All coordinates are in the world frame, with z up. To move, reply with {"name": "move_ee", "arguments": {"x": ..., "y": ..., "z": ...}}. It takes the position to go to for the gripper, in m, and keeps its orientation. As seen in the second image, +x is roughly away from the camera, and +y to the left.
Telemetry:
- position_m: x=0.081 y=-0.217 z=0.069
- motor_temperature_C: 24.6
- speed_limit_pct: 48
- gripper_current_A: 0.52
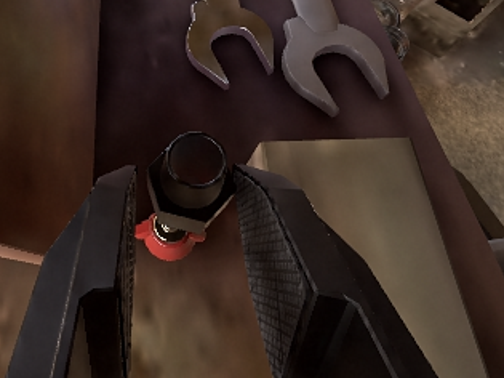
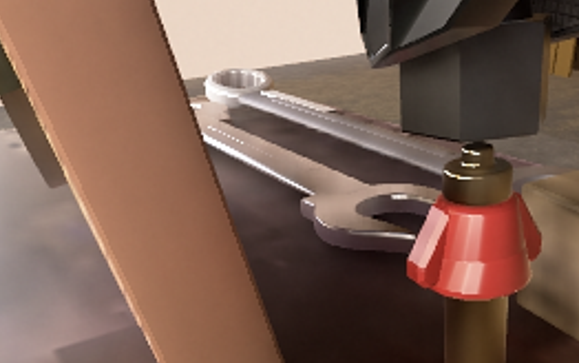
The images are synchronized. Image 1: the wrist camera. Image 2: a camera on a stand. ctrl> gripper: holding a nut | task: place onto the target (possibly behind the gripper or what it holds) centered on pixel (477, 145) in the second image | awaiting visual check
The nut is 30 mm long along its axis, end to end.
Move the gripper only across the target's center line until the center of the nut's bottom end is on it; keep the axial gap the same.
{"name": "move_ee", "arguments": {"x": 0.072, "y": -0.217, "z": 0.069}}
